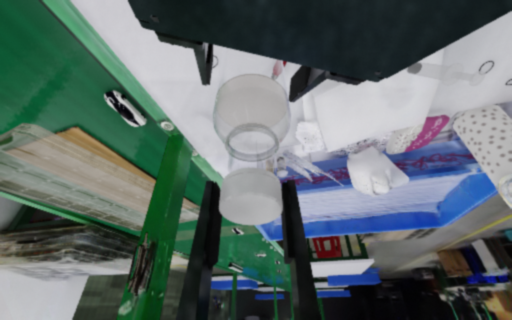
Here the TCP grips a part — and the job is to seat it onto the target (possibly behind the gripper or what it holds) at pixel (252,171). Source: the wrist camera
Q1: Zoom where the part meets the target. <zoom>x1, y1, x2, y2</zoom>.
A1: <zoom>200, 130, 300, 230</zoom>
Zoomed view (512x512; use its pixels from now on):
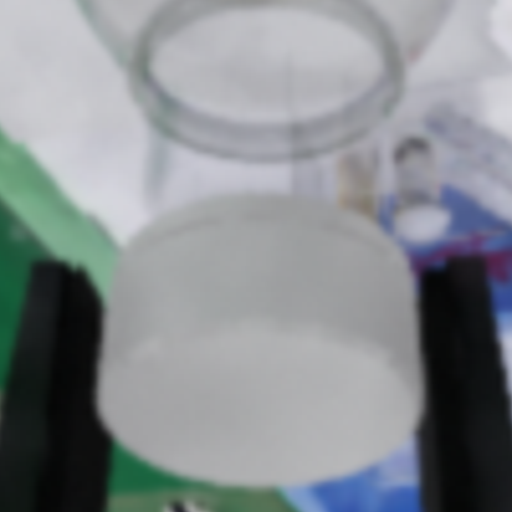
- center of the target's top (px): x=267, y=212
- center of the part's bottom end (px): x=263, y=287
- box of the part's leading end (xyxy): [112, 190, 413, 367]
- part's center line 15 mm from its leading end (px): x=261, y=391
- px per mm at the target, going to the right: 7.5
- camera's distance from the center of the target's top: 14.6 cm
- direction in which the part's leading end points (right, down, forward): [0.00, -0.74, 0.68]
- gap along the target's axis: 11 mm
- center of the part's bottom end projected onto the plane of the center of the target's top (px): x=263, y=211
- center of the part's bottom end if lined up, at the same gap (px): x=267, y=288
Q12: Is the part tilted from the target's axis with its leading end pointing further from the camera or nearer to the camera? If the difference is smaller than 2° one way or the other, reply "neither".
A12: further
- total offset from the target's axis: 1 mm
